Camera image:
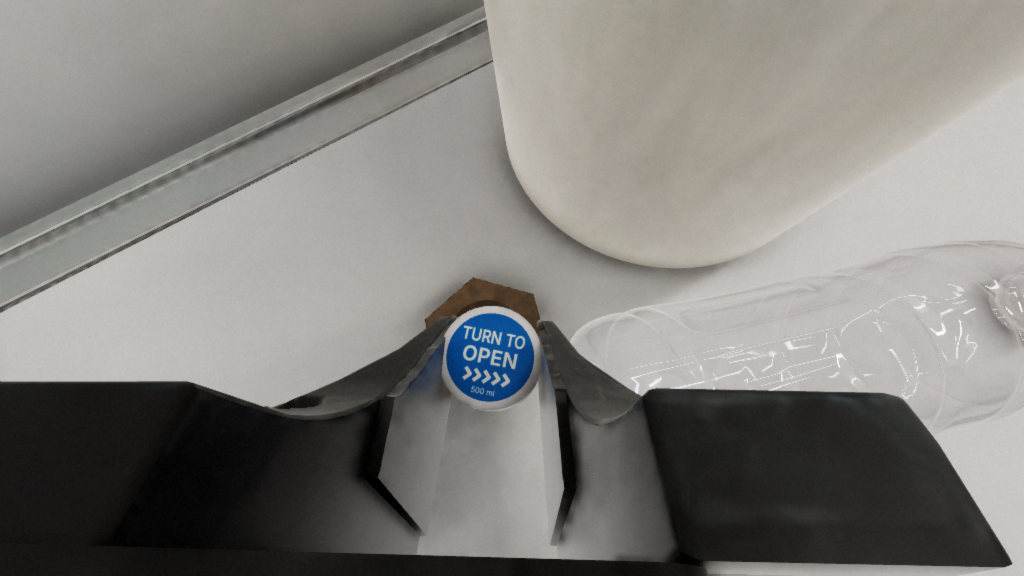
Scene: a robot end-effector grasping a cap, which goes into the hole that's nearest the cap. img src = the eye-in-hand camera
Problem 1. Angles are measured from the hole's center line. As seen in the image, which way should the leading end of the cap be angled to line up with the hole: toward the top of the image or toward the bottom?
bottom
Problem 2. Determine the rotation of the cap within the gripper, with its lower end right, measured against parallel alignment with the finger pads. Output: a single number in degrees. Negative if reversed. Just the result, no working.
1
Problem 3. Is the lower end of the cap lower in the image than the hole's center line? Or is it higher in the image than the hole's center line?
Lower
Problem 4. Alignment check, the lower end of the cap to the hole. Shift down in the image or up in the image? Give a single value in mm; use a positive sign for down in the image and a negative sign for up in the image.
-15.5
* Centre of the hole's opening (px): (486, 337)
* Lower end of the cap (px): (494, 362)
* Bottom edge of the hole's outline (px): (485, 376)
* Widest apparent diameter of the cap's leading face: 95 px
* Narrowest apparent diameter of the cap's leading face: 93 px
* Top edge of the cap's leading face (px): (494, 316)
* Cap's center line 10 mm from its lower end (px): (492, 359)
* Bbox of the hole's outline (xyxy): [447, 299, 525, 376]
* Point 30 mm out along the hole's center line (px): (479, 318)
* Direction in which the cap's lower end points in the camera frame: [0.03, 0.26, 0.96]
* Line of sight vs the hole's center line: 13°
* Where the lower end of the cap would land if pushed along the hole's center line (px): (499, 375)
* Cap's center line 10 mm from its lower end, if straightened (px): (492, 357)
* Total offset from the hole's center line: 16.5 mm
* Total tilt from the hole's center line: 3°
